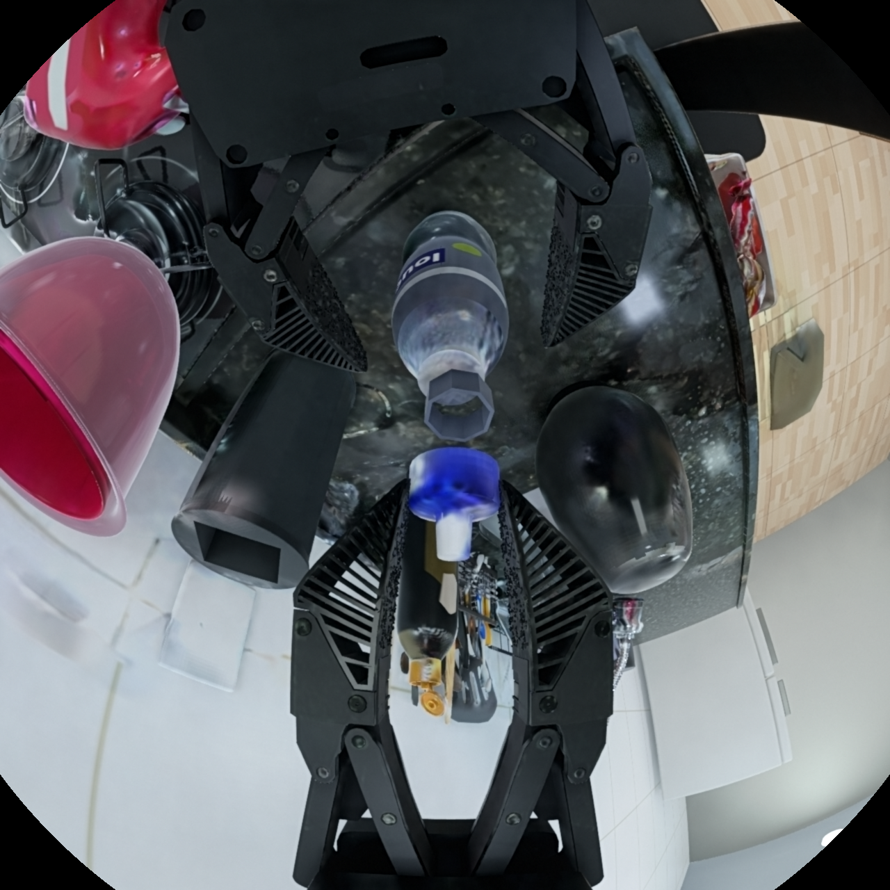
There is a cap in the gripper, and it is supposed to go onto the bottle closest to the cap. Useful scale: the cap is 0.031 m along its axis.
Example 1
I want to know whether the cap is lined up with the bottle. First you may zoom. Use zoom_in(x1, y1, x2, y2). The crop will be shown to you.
zoom_in(350, 350, 600, 600)
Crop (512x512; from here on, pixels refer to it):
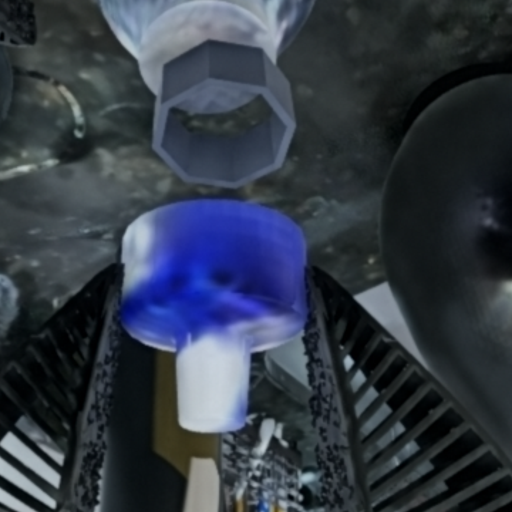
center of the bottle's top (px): (223, 136)
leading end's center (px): (214, 241)
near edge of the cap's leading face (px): (211, 197)
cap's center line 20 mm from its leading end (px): (213, 357)
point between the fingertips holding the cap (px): (213, 263)
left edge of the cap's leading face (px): (124, 241)
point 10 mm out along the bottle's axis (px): (224, 176)
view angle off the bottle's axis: 40°
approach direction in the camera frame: [0.01, -0.70, 0.72]
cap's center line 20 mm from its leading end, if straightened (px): (215, 341)
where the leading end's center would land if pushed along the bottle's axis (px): (213, 182)

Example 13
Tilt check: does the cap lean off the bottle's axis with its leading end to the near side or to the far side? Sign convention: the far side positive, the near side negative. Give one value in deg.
-16

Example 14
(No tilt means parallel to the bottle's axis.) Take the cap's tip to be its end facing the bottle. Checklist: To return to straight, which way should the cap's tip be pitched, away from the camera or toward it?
The tip should be pitched 16° away from the camera.

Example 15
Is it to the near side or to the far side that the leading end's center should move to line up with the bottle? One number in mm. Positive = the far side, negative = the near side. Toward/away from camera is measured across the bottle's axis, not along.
-10.6

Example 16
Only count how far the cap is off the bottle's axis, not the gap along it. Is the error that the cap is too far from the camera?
Yes

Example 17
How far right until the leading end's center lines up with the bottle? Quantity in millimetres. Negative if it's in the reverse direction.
1.9

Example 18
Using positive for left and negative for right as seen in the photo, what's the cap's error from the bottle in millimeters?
+1.9 mm
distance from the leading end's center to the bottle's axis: 10.7 mm
